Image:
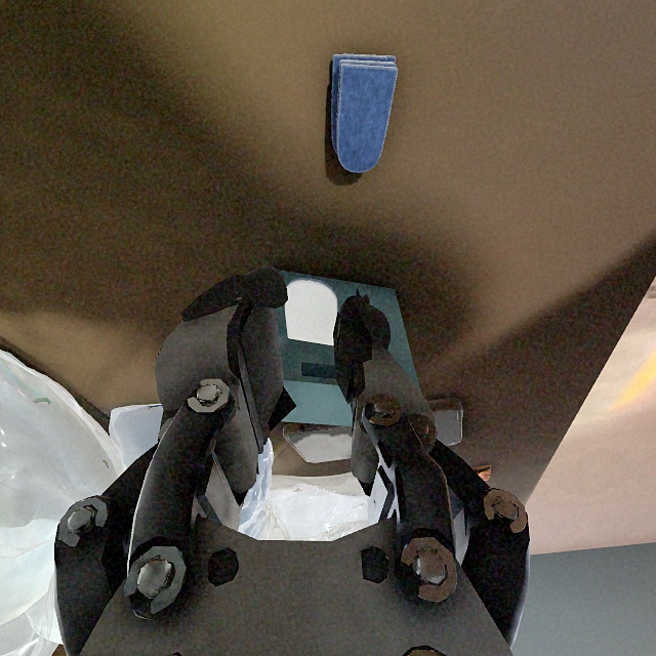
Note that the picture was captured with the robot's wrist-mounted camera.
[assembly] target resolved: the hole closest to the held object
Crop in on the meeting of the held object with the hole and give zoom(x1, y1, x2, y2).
zoom(170, 210, 370, 410)
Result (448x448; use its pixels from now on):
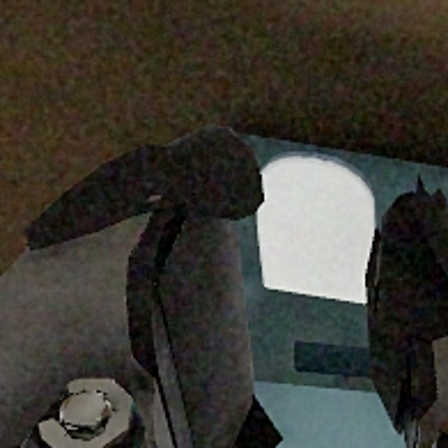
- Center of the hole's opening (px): (354,361)
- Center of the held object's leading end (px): (318,292)
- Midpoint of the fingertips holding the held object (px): (316,229)
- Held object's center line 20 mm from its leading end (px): (316,227)
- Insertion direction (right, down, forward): [-0.26, 0.64, 0.72]
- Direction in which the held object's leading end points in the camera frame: [-0.02, 0.54, 0.84]

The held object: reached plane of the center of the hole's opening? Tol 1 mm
No
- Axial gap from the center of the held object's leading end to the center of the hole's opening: 24.5 mm
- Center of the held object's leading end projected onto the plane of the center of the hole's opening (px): (290,368)

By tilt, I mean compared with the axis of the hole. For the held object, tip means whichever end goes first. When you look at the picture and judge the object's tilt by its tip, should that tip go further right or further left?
The tip should go further left.

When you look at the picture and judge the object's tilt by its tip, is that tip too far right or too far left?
The tip is too far right.

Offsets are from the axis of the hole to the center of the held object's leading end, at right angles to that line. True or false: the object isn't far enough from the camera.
True

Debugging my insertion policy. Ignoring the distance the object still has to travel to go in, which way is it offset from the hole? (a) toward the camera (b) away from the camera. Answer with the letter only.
a

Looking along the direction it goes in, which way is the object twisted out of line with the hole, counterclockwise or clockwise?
It's twisted 12° clockwise out of line.

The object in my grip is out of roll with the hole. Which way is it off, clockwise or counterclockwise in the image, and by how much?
Clockwise, by 12°.

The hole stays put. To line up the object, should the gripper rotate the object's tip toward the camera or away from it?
Rotate the tip 13° toward the camera.

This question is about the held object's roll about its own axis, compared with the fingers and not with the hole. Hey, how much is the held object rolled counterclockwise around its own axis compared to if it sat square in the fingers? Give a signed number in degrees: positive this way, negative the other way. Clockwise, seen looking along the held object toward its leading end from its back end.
-11
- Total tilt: 16 degrees
